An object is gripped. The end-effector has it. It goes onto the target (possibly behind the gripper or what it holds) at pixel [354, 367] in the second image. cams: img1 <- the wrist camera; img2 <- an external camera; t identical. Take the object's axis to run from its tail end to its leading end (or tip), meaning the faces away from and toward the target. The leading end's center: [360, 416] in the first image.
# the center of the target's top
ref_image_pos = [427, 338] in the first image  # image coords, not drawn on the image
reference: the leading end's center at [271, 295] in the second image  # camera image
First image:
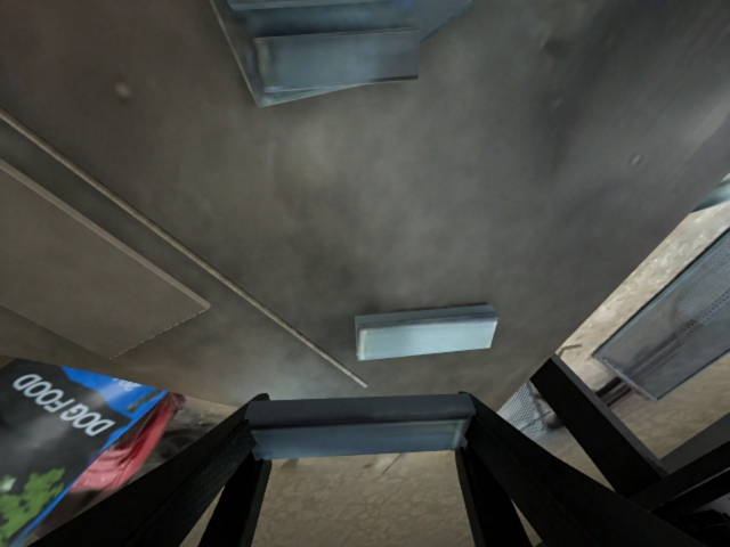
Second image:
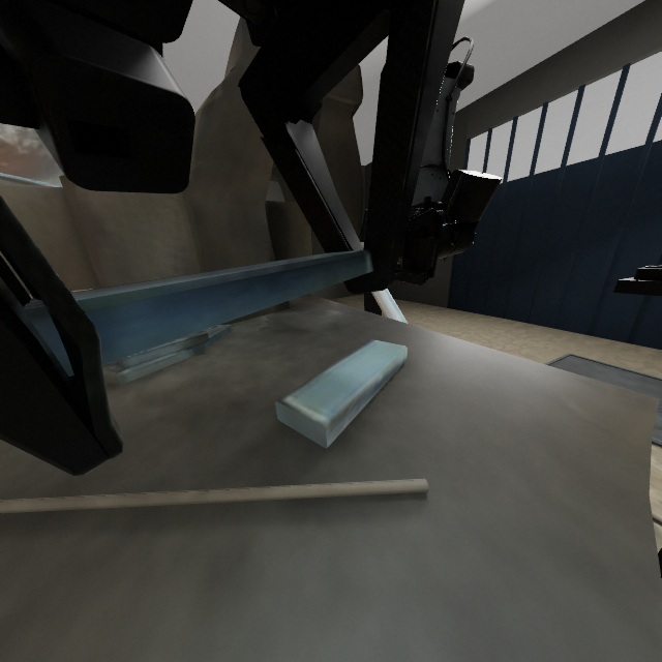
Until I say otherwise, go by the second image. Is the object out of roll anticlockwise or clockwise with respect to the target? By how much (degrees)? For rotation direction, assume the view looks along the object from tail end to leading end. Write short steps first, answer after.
Across its leading end, its midline runs from [60, 356] to [348, 272]
Matched to the target, that would run from [60, 357] to [347, 272]
So it's rolled about 1° clockwise
Final answer: clockwise, 1°
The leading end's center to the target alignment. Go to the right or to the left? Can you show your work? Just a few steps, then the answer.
Leading end at [271, 295], target at [354, 367]
Gap along the axis ≈ 31.8 mm
Pushed straight on, it lands at [287, 414]
Its miss has a component of 67.7 px to the left
Scale that way ≈ 3.14 px/mm
Offset = 67.7 / 3.14 = 21.6 mm
Final answer: right
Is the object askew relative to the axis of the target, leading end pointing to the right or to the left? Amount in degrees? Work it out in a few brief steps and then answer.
Leading end at [271, 295]
10 mm back along its center line: [261, 247]
If it were straight, that would be at [264, 247]
The difference has a component of 2.8 px to the left
At about 4.91 px/mm, that's 2.8 / 4.91 = 0.6 mm
Its tail end leans asin(0.6 / 10) = 3° that way, so its leading end points to the right
Final answer: right, 3°
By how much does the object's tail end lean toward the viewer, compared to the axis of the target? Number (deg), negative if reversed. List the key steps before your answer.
Leading end at [271, 295]
10 mm back along its center line: [261, 247]
If it were straight, that would be at [264, 247]
The difference has a component of 0.6 px toward the viewer
At about 1.19 px/mm, that's 0.6 / 1.19 = 0.5 mm
Its tail end leans asin(0.5 / 10) = 3° that way, so its leading end points away from the viewer
Final answer: +3
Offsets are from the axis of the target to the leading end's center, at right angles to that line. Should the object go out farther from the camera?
Yes
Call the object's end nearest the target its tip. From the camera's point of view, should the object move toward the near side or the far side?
Toward the far side.
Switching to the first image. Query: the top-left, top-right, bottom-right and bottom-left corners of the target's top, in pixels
[355, 326], [499, 313], [489, 349], [357, 363]
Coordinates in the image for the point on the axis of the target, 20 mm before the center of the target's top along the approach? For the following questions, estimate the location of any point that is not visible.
[445, 377]
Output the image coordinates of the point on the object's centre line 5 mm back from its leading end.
[361, 432]
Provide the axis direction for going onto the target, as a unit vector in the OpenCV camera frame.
[-0.13, -0.49, 0.86]
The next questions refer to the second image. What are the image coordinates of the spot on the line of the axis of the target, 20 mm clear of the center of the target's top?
[353, 315]
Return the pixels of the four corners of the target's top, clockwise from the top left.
[273, 399], [368, 338], [408, 346], [326, 427]
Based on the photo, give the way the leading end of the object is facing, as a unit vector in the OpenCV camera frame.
[0.11, 0.93, 0.36]
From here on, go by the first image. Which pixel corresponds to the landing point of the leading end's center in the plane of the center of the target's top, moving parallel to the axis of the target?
[351, 343]
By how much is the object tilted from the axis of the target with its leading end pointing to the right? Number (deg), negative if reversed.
+4
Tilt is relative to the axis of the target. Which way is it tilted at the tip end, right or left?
right
